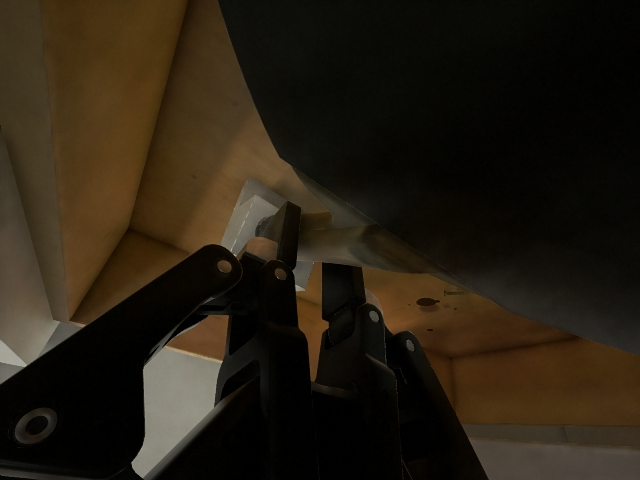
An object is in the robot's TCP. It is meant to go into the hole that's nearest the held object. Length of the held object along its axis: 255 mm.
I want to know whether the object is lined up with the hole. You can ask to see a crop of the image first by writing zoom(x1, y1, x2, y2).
zoom(190, 40, 500, 350)
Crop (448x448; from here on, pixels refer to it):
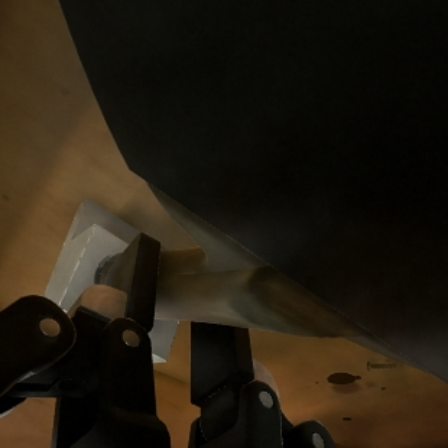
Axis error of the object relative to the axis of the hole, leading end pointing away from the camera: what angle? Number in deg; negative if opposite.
11
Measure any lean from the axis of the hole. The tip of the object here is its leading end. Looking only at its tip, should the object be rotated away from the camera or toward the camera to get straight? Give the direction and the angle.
Toward the camera, 11°
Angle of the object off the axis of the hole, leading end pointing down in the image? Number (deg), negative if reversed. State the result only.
-8
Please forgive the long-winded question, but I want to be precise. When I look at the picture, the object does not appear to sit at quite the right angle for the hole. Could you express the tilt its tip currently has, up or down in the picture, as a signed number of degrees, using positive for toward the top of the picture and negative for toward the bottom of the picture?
+8°
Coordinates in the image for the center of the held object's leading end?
(137, 286)
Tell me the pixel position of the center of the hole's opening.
(131, 288)
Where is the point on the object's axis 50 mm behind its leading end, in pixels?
(202, 286)
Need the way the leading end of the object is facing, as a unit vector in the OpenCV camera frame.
[-0.49, -0.01, 0.87]
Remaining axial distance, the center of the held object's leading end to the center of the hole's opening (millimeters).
4.5 mm
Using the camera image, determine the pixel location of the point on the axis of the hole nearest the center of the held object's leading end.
(137, 286)
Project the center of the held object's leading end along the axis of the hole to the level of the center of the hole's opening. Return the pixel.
(132, 288)
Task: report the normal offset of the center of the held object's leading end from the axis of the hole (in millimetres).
0.1 mm
